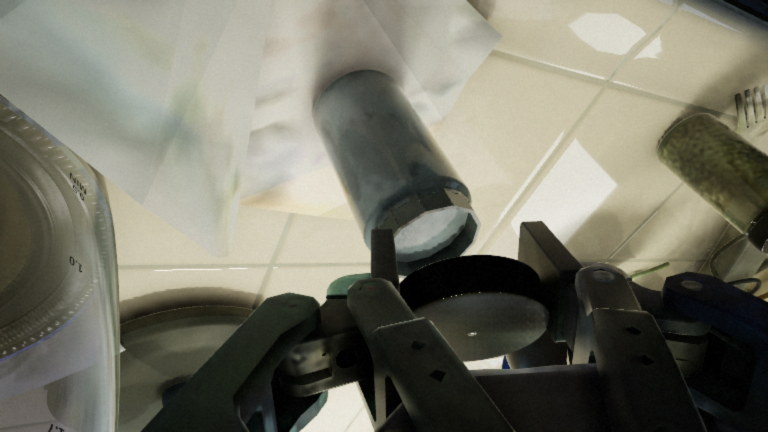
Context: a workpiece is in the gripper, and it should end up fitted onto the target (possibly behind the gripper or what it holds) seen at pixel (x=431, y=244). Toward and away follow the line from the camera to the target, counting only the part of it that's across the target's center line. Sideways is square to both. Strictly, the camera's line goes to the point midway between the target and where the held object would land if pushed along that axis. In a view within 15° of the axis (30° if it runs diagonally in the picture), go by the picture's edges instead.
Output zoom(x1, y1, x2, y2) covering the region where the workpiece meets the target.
zoom(230, 70, 580, 420)
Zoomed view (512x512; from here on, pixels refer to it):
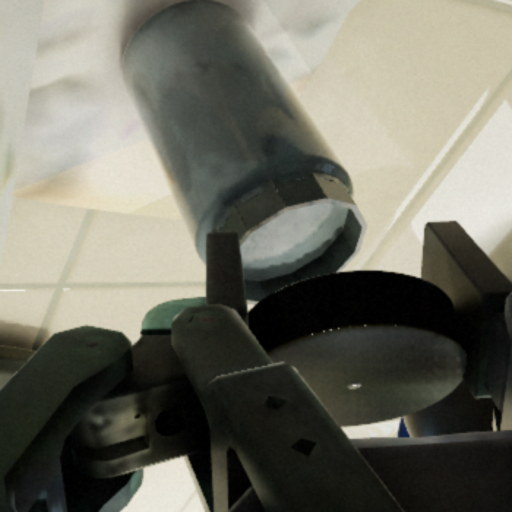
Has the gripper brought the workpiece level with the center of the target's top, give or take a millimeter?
no
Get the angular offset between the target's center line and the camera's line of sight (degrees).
57°
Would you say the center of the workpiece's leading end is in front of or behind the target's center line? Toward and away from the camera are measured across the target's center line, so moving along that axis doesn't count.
in front
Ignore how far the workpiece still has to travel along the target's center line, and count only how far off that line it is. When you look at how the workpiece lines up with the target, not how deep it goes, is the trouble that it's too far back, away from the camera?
No
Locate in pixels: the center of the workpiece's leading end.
(344, 329)
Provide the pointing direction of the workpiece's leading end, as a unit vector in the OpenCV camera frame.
[-0.04, -0.79, 0.62]
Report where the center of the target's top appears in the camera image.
(295, 255)
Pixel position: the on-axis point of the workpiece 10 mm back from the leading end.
(352, 373)
